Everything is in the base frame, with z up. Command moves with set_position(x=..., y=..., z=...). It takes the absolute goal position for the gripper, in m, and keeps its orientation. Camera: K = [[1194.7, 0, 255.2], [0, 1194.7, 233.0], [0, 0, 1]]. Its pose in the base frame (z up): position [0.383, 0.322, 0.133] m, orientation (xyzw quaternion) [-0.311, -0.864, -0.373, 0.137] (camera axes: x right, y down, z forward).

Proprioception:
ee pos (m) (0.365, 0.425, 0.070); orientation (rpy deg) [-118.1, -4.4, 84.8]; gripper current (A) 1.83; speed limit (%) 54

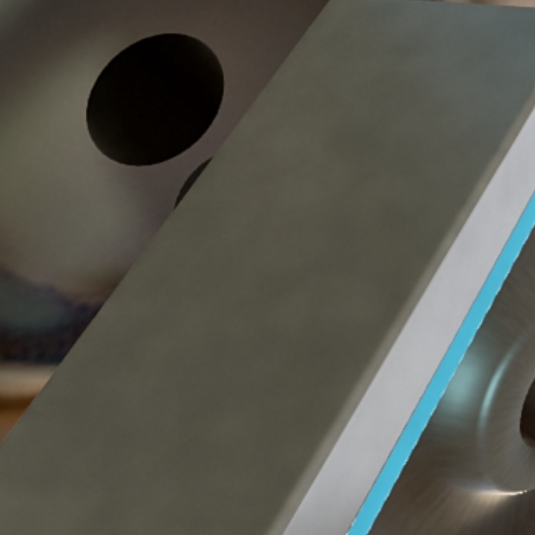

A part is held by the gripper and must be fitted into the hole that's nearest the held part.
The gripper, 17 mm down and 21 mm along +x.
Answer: set_position(x=0.386, y=0.425, z=0.053)

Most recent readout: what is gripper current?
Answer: 1.83 A
